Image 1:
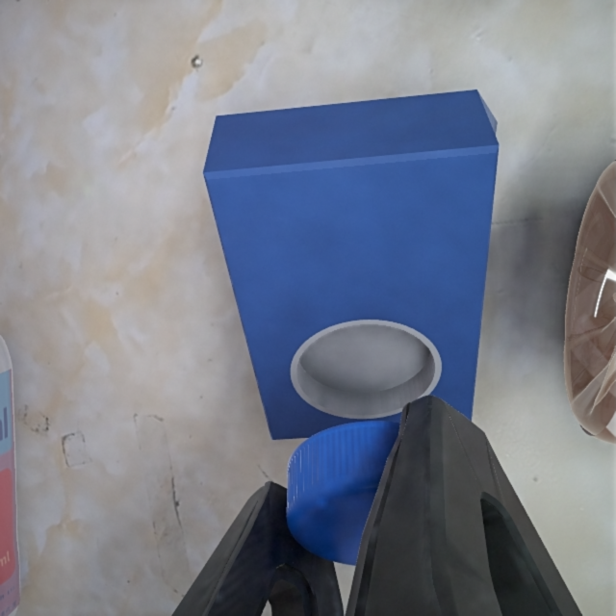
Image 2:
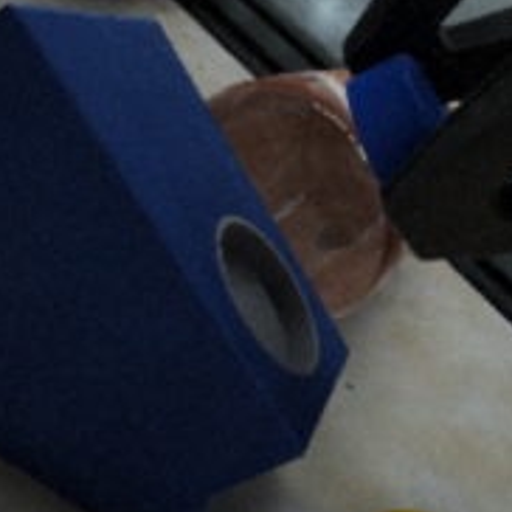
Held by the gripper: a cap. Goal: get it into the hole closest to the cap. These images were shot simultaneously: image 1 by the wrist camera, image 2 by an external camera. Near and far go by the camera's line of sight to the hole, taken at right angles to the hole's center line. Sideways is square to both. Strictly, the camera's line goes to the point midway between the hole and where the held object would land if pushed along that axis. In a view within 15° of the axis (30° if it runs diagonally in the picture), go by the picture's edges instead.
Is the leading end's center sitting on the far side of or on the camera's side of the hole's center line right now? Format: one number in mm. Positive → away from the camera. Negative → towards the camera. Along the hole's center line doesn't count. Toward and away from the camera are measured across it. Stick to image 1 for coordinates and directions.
-11.2
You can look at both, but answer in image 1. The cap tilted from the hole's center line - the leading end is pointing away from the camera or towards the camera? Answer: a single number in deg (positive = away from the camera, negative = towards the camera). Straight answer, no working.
-1
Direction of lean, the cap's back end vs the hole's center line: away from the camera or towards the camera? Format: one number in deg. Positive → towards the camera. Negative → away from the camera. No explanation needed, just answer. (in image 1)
-1
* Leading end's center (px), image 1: x=373, y=471
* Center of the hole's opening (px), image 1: x=365, y=373
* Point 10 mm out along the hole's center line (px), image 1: x=368, y=409
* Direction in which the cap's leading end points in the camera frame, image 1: [0.03, -0.70, 0.71]
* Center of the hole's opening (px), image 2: x=271, y=296
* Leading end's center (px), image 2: x=389, y=164
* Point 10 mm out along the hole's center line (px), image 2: x=315, y=274
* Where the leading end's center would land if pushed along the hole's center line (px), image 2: x=239, y=243
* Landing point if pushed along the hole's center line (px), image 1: x=363, y=338
